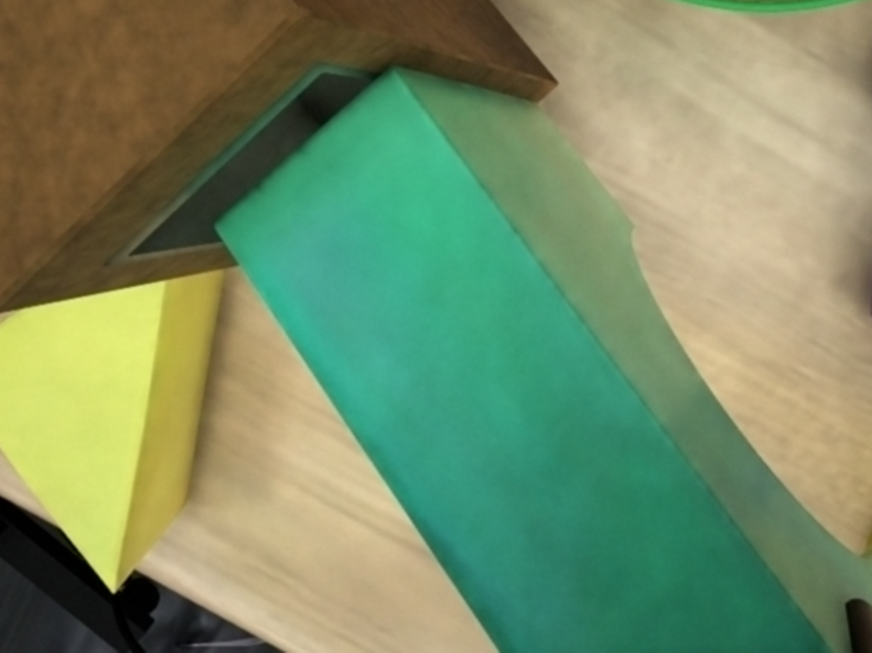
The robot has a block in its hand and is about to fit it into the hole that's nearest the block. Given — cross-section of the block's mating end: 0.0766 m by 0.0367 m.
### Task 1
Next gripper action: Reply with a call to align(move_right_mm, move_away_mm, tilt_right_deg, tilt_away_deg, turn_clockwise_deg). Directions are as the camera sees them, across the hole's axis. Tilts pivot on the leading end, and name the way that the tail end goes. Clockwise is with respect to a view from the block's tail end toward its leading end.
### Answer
align(-7.7, -7.2, 1, 0, -1)

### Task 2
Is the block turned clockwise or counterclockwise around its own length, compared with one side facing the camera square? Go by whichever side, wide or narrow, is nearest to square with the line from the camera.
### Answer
counterclockwise

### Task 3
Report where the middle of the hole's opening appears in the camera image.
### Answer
[364, 162]

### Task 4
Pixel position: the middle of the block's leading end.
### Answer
[407, 148]

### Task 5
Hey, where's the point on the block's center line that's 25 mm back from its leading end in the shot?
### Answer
[487, 255]

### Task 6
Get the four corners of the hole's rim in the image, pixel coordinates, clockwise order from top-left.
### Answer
[126, 256], [322, 70], [513, 103], [388, 216]

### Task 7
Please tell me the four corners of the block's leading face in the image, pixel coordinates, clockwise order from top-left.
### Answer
[209, 222], [389, 61], [536, 101], [418, 202]

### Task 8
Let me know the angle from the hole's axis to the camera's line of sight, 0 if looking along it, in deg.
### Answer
73°

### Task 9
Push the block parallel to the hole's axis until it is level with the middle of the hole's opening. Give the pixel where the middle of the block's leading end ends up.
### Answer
[405, 146]

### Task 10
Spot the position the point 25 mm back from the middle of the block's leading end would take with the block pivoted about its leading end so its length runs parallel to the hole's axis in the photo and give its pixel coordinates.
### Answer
[488, 253]
